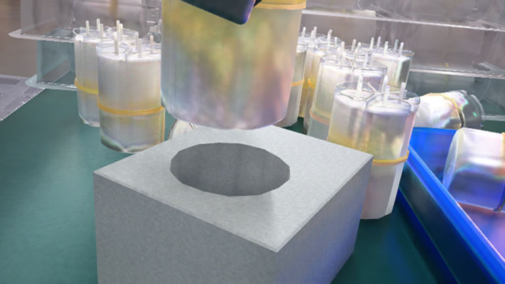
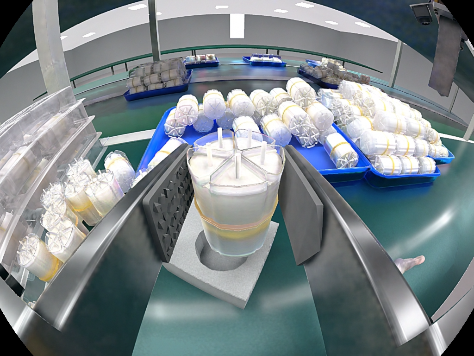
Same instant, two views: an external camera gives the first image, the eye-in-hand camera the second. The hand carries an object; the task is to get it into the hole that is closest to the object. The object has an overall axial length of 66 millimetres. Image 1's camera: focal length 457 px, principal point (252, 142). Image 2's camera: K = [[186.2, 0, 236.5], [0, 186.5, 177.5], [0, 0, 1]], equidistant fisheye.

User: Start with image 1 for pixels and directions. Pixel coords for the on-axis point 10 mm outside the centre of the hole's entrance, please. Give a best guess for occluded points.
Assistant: (232, 139)
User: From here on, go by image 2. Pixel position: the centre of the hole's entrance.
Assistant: (222, 245)
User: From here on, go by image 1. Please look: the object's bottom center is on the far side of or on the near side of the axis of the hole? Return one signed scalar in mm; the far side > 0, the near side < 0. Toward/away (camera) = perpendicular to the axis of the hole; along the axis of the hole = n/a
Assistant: -9.2
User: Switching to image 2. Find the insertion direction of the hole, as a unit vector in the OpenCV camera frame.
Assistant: [-0.01, 0.74, 0.68]
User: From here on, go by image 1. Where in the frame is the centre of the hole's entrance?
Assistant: (230, 166)
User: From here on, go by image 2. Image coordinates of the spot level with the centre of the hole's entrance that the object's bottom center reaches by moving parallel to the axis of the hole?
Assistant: (235, 247)
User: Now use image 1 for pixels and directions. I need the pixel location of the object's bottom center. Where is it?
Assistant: (224, 109)
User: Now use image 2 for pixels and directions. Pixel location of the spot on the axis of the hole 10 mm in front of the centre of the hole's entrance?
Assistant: (221, 238)
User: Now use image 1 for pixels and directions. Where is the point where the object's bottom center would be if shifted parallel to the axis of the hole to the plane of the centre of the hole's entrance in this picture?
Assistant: (219, 177)
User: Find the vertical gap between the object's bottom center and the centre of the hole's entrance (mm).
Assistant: 23.4 mm
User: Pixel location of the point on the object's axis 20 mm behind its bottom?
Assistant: (229, 44)
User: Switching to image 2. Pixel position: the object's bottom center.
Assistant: (235, 231)
